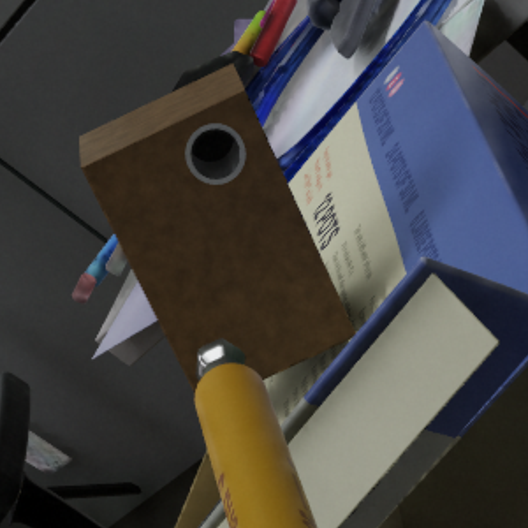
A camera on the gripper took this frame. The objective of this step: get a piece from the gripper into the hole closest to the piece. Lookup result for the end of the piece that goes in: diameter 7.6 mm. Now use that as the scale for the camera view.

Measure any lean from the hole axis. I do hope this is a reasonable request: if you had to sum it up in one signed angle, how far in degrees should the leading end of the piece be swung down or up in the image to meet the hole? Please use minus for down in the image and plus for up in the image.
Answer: -4°
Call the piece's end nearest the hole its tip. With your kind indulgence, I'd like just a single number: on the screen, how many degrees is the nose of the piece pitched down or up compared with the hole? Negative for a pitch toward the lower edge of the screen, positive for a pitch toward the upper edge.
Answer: +4°
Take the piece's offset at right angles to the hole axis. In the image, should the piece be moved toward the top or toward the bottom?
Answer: Bottom
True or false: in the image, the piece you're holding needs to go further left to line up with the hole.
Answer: False
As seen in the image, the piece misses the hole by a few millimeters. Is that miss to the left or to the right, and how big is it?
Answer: To the left, 9.1 mm
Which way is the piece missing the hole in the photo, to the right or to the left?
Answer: It's missing it to the left.
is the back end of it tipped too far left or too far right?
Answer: right
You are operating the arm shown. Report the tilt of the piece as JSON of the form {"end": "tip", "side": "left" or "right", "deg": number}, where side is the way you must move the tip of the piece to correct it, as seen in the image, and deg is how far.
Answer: {"end": "tip", "side": "right", "deg": 2}
